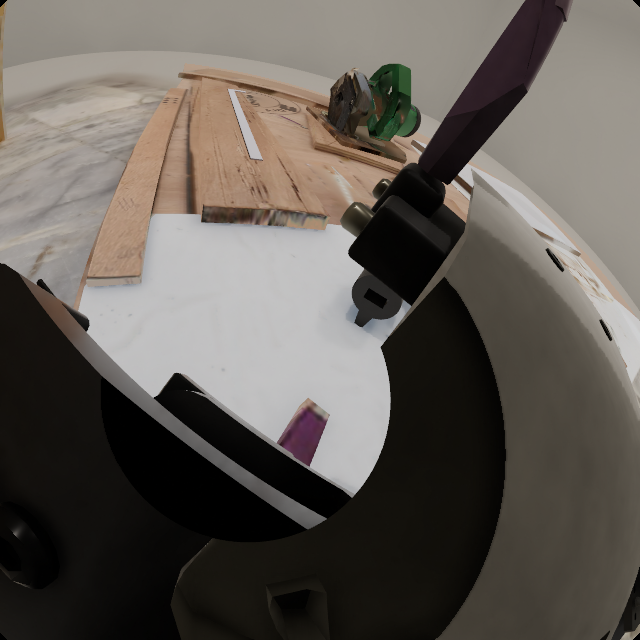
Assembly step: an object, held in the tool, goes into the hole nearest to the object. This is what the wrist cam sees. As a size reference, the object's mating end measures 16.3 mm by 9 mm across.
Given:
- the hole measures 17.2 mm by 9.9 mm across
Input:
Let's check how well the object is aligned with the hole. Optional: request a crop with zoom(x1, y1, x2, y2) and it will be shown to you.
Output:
zoom(200, 240, 450, 490)
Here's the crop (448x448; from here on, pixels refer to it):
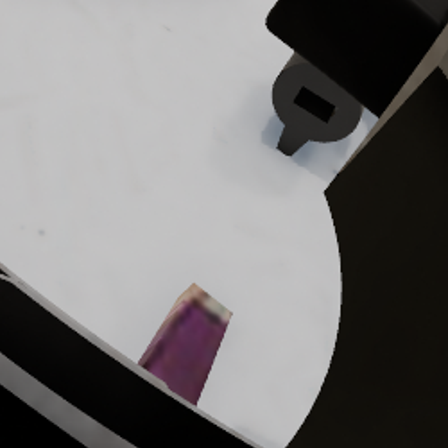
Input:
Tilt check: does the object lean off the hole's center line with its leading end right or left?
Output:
Left
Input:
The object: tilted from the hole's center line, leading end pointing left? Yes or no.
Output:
Yes
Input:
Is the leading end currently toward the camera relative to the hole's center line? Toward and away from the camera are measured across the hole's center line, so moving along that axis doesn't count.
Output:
Yes
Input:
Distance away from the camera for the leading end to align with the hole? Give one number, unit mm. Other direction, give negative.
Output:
3.1
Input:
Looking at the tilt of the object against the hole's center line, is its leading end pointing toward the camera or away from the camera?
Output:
Away
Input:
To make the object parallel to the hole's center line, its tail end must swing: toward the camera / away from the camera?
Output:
Away
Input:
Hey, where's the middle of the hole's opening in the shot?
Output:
(315, 105)
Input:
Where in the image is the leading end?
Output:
(205, 304)
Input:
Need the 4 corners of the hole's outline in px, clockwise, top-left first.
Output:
(302, 85), (338, 108), (327, 123), (292, 102)
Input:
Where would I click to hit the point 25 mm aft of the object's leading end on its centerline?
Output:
(172, 370)
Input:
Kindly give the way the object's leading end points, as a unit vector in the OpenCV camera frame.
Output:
[0.32, -0.46, 0.83]
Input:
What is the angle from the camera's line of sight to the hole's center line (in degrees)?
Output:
37°
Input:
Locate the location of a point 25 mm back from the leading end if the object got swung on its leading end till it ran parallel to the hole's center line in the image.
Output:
(163, 376)
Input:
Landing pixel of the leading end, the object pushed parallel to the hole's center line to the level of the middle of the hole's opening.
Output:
(317, 99)
